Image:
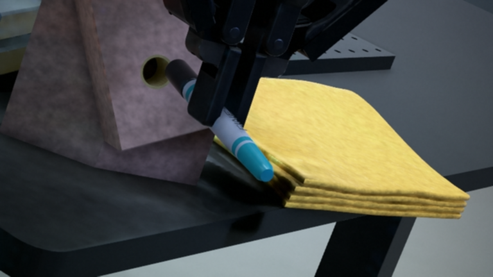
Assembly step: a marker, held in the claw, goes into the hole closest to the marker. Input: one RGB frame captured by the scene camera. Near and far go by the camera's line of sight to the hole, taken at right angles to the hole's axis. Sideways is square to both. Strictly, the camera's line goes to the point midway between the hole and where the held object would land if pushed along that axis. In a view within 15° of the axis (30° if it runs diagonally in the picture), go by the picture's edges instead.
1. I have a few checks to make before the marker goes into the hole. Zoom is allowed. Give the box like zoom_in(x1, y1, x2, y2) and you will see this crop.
zoom_in(120, 10, 220, 110)
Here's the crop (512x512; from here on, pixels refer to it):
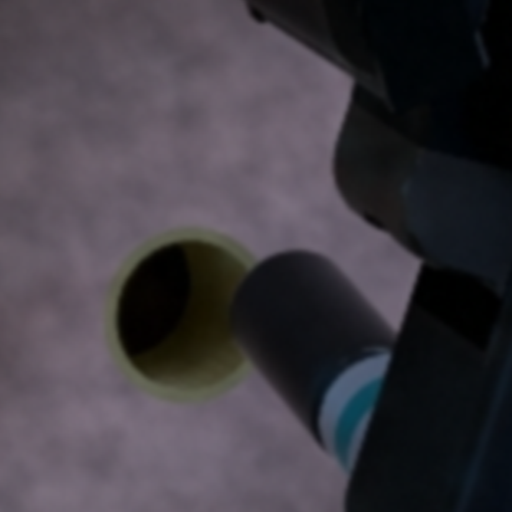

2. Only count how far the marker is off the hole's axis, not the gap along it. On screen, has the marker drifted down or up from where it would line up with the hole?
Up

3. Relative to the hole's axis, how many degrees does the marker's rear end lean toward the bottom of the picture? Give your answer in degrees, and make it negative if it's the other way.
+13

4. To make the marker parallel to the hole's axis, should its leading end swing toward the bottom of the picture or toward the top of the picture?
down

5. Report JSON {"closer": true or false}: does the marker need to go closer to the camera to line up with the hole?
{"closer": true}

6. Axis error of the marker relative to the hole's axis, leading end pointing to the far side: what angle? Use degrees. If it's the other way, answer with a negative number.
-9

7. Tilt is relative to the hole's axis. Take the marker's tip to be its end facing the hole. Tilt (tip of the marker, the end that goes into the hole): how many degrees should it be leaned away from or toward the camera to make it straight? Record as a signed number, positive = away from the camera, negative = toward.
9°
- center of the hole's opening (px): (188, 315)
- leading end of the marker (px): (285, 303)
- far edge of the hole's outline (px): (254, 343)
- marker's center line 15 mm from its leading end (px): (339, 366)
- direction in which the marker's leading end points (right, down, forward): [-0.38, -0.43, 0.82]
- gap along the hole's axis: 22.0 mm
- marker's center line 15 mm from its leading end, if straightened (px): (335, 324)
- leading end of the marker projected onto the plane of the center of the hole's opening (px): (214, 273)
